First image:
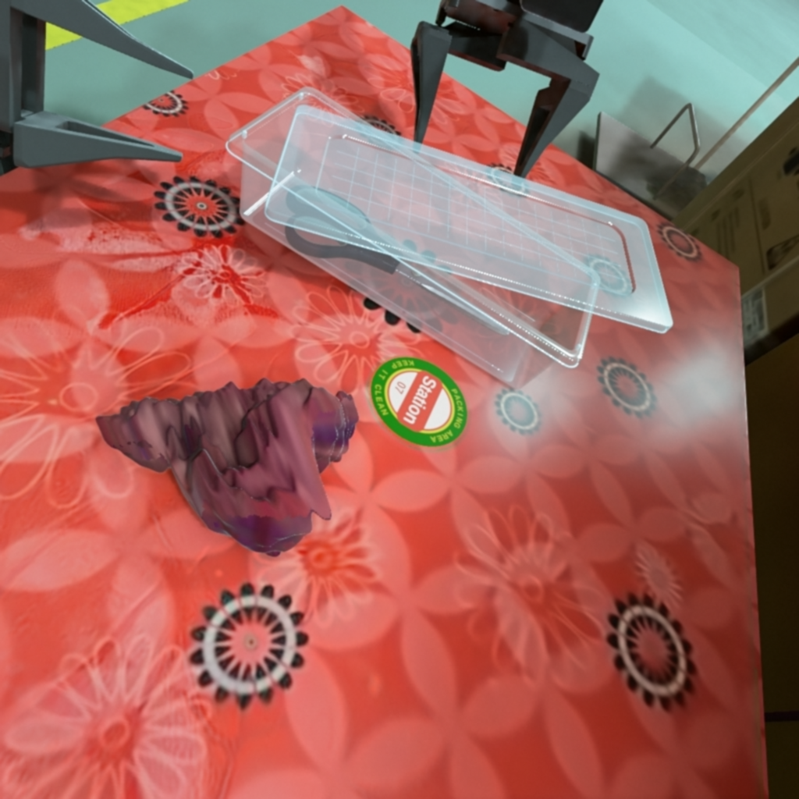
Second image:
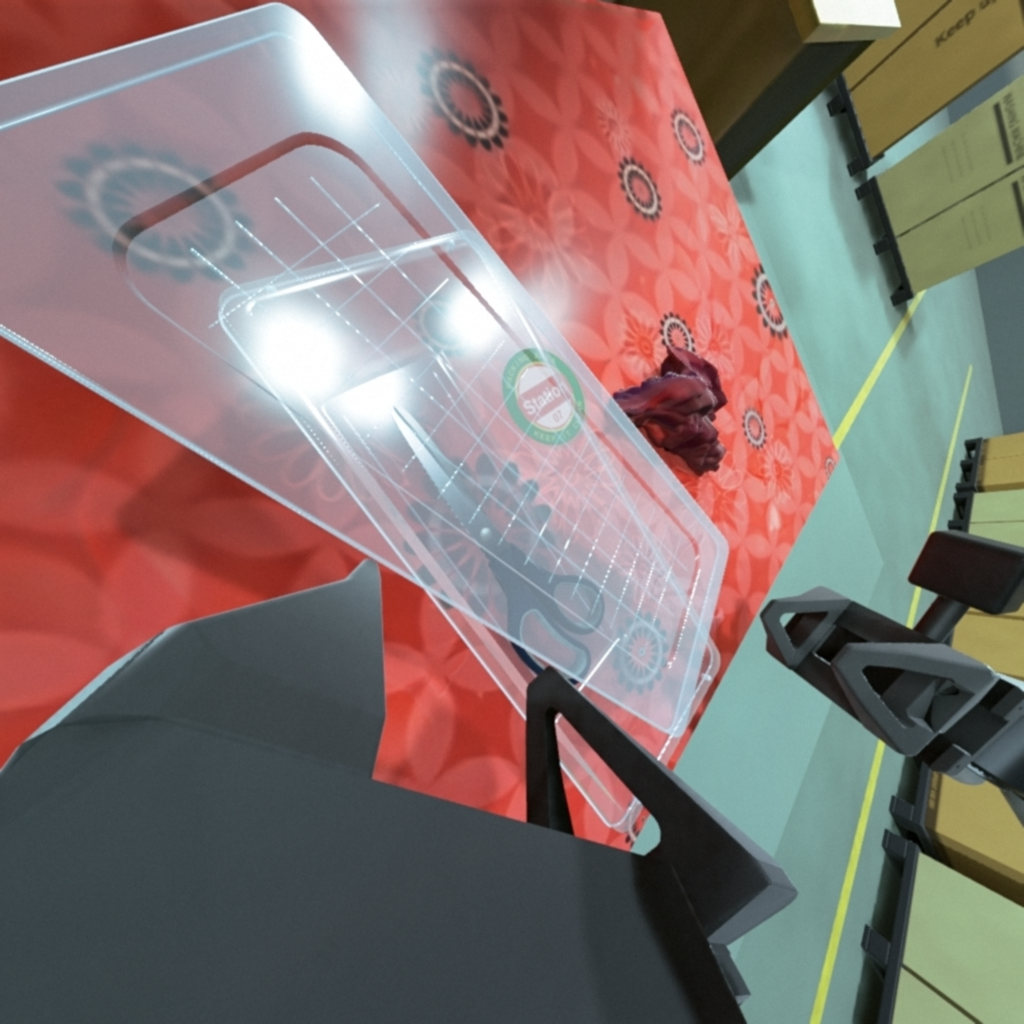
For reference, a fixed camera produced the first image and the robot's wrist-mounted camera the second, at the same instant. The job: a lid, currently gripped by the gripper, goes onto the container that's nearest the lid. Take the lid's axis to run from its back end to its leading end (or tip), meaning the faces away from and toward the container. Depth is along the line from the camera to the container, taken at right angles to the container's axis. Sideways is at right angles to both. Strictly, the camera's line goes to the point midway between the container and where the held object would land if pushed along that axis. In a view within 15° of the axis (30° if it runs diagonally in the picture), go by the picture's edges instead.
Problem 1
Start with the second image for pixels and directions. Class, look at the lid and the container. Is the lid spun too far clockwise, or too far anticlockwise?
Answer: anticlockwise

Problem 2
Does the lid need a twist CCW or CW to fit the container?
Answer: It needs a 20° twist CW.

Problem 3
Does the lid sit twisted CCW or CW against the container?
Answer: It sits twisted 20° CCW.

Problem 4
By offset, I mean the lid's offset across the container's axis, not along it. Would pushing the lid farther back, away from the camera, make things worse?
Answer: No

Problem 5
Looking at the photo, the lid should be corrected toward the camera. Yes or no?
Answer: No

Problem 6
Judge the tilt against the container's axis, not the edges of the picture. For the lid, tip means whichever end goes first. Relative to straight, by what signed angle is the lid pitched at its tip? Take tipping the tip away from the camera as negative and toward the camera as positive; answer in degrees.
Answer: +5°

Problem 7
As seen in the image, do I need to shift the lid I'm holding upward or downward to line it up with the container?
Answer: downward

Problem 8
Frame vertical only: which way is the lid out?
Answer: Toward the top

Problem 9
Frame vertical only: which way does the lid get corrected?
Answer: Toward the bottom

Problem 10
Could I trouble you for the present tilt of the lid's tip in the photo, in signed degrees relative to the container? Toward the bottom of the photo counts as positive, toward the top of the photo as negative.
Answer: -2°

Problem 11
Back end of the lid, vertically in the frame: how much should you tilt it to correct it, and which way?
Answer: 2°, up
